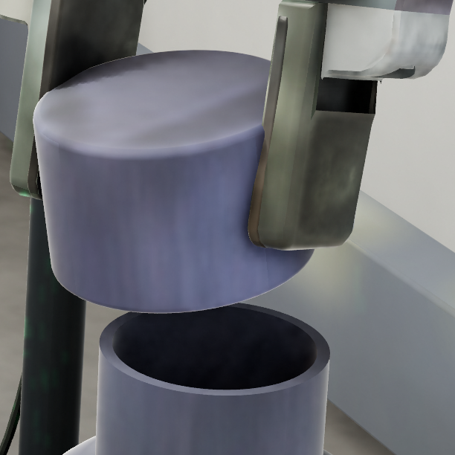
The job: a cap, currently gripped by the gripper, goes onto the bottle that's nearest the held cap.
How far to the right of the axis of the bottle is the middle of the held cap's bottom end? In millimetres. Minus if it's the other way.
-5.6

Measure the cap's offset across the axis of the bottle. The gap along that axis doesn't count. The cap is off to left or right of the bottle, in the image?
Left

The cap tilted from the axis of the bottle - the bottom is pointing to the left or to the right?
right

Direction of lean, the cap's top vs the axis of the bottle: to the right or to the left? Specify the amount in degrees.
left, 8°

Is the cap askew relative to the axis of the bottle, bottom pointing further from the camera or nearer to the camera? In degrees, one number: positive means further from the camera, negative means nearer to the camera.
4

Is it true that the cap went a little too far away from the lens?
Yes

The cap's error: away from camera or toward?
Away from the camera.
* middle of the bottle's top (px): [214, 345]
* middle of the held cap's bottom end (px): [183, 255]
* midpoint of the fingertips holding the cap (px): [177, 228]
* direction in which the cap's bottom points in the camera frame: [0.10, 0.91, 0.39]
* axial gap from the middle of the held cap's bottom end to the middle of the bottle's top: 11.7 mm
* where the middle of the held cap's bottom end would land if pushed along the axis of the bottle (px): [180, 322]
